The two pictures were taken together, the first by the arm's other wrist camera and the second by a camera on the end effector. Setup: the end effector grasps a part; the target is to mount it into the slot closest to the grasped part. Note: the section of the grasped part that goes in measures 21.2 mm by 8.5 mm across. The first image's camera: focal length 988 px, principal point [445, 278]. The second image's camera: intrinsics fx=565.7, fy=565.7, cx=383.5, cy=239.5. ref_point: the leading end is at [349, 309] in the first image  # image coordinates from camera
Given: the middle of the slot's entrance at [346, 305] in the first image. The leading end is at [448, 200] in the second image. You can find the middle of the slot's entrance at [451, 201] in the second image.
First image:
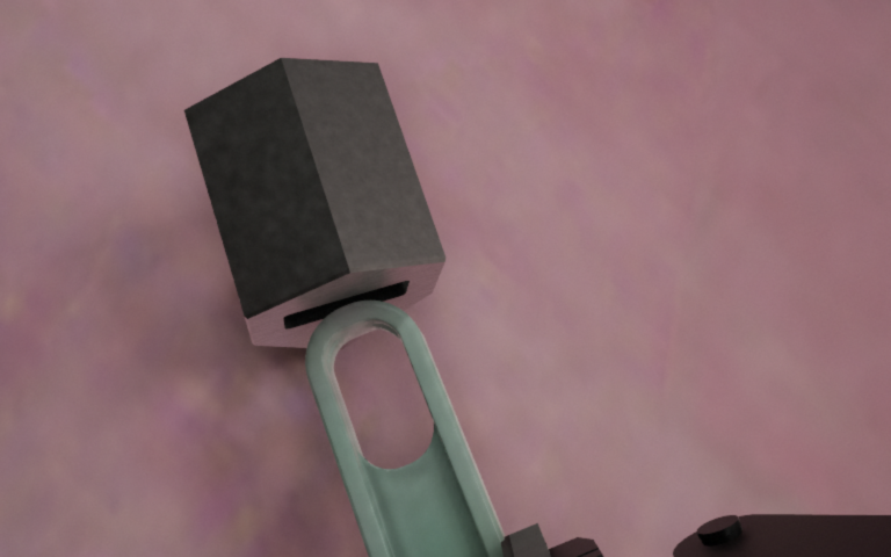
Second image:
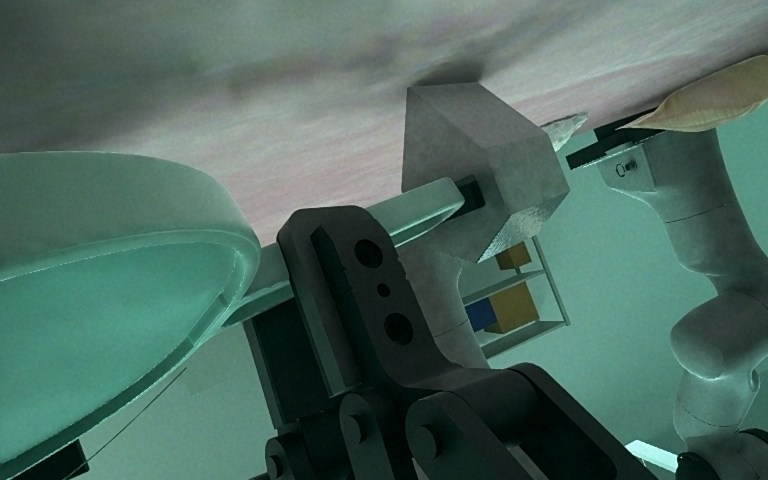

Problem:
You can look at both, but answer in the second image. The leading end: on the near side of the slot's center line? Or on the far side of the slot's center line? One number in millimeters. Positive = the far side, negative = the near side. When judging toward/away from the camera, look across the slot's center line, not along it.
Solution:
0.3
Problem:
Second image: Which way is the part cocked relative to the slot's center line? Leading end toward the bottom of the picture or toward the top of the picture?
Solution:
up
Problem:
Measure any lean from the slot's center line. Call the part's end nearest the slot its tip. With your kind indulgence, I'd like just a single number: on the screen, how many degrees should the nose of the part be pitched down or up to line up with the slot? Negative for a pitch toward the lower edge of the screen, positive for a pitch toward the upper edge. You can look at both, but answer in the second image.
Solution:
-4°
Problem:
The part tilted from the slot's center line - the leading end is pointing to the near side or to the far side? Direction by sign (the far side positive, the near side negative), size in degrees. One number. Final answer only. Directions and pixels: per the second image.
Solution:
-2
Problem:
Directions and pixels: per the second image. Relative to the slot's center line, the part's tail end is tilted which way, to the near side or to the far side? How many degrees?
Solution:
far side, 2 degrees
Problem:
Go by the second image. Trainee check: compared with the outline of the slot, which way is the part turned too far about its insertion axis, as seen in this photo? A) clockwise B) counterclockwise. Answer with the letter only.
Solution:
B
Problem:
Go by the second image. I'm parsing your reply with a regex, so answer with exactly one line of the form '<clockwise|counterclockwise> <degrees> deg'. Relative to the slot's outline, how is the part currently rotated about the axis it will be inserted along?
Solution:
counterclockwise 13 deg
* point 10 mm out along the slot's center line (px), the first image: [363, 358]
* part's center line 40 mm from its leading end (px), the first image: [430, 527]
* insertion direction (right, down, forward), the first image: [-0.32, -0.92, 0.23]
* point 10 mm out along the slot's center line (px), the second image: [431, 208]
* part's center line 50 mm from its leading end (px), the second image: [325, 254]
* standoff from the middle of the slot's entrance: 0.8 mm
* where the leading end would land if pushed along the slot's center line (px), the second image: [449, 199]
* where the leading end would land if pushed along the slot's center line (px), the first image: [347, 305]
